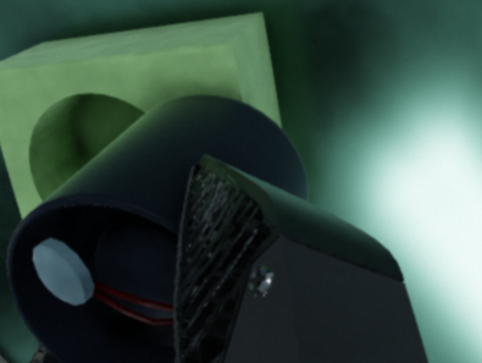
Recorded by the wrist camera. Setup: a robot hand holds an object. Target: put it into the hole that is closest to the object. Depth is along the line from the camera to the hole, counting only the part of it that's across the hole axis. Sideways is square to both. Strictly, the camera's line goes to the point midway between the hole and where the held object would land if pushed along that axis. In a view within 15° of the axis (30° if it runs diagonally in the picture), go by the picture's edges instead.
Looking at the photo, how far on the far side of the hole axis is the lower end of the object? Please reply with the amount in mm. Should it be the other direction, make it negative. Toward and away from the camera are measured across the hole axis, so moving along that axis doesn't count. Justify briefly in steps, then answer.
Leading end at (213, 183), hole at (104, 178)
Gap along the axis ≈ 2.8 mm
Pushed straight in, it lands at (215, 179)
Its miss has a component of 71.6 px nearer to the camera
Scale that way ≈ 2.4 px/mm
Offset = 71.6 / 2.4 = 29.8 mm
So: -29.8
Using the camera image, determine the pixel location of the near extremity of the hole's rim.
(152, 118)
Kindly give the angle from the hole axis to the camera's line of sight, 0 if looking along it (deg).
39 degrees
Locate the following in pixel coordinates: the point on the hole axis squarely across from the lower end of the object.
(100, 181)
